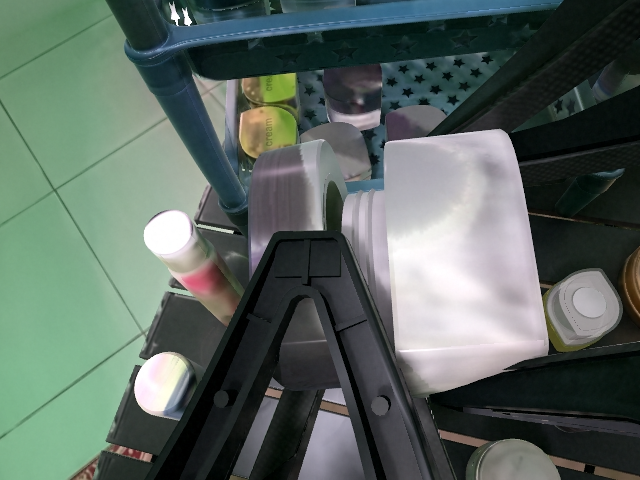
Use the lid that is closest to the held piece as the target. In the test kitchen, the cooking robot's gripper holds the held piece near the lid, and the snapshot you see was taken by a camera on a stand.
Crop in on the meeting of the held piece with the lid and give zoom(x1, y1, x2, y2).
zoom(250, 90, 640, 480)
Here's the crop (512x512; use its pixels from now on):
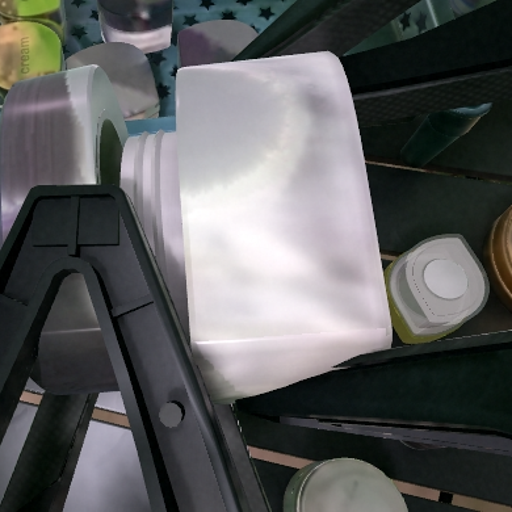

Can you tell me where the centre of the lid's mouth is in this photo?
(125, 226)

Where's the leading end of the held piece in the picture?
(142, 240)

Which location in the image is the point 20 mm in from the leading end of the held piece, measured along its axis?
(261, 230)

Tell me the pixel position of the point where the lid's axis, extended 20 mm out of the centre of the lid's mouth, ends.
(242, 210)

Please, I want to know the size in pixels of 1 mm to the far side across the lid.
0.8

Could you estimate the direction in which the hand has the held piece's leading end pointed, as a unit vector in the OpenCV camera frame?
[-0.97, 0.10, 0.23]

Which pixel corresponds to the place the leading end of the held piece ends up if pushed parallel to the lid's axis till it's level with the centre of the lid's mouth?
(127, 242)

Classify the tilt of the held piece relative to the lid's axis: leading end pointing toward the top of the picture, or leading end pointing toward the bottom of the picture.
up

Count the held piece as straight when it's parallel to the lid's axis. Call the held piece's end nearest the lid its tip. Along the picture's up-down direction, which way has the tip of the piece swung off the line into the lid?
Upward

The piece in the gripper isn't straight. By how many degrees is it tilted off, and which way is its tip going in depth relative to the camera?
2°, tip away from the camera

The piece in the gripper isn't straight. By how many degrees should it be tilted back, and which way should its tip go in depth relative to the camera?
2°, tip toward the camera

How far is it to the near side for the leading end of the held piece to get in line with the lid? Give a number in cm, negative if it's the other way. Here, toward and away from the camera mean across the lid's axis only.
-0.1

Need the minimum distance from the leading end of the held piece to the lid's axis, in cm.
0.3 cm
